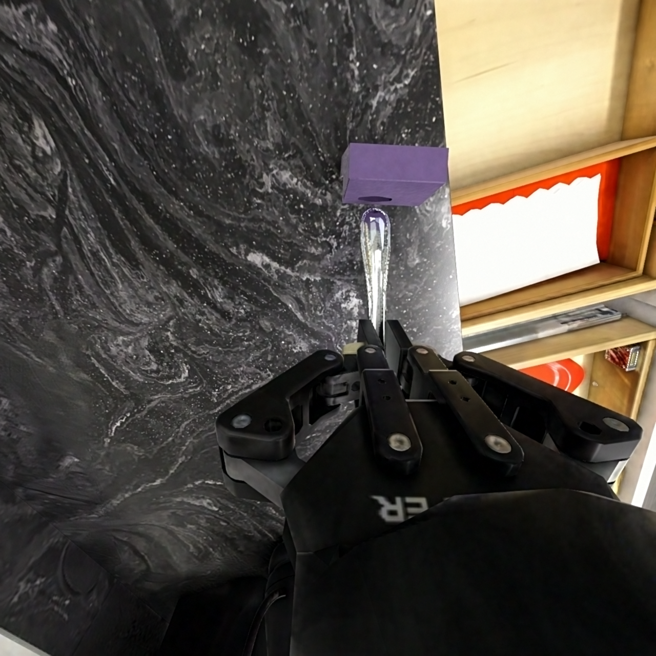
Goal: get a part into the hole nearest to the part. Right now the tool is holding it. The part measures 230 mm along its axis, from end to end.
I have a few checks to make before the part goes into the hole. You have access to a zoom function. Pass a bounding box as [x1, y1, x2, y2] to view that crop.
[310, 180, 470, 340]
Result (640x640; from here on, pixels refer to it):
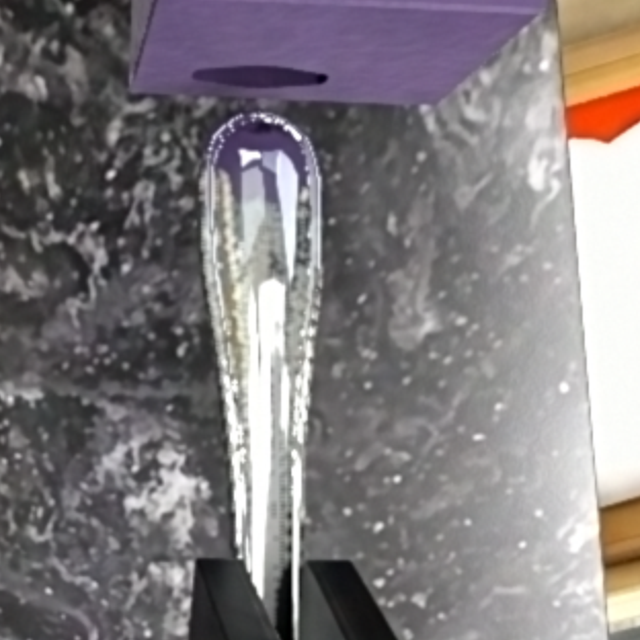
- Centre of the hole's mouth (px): [260, 77]
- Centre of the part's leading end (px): [257, 113]
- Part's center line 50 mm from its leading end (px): [266, 400]
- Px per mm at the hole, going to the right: 6.2
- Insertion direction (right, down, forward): [0.03, -0.99, -0.11]
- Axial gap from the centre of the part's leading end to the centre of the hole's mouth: 5.7 mm
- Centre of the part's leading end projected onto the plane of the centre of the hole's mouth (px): [259, 76]
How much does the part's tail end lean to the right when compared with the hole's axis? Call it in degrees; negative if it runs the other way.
4
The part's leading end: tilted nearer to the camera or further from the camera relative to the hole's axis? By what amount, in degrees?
Further, 18°
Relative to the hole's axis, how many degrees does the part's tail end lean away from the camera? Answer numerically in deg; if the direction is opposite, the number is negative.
-18
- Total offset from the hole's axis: 0.3 mm
